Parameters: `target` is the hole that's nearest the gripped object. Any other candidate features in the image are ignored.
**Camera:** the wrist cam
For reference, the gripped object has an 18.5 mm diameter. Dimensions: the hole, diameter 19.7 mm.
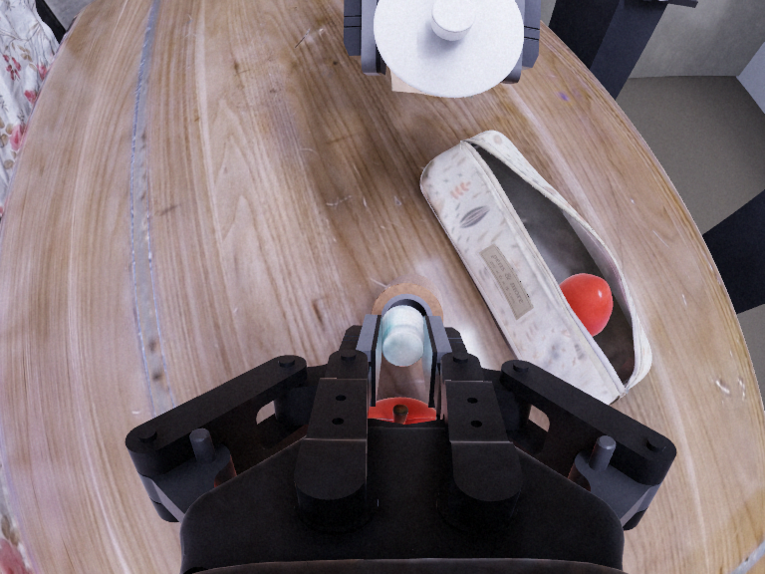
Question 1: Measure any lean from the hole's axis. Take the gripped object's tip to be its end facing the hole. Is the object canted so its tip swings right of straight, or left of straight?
Left

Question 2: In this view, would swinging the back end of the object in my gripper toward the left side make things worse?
No

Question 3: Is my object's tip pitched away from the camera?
No.

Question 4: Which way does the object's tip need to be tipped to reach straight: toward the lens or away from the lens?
Away from the lens, by 11°.
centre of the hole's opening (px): (406, 319)
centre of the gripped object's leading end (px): (402, 324)
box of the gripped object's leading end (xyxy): [381, 305, 424, 343]
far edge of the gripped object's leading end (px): (396, 342)
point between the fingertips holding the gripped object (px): (402, 343)
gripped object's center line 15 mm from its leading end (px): (403, 343)
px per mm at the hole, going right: 2.1
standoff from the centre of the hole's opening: 15.3 mm
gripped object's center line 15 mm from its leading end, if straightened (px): (399, 335)
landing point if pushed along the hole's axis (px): (405, 316)
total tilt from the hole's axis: 14°
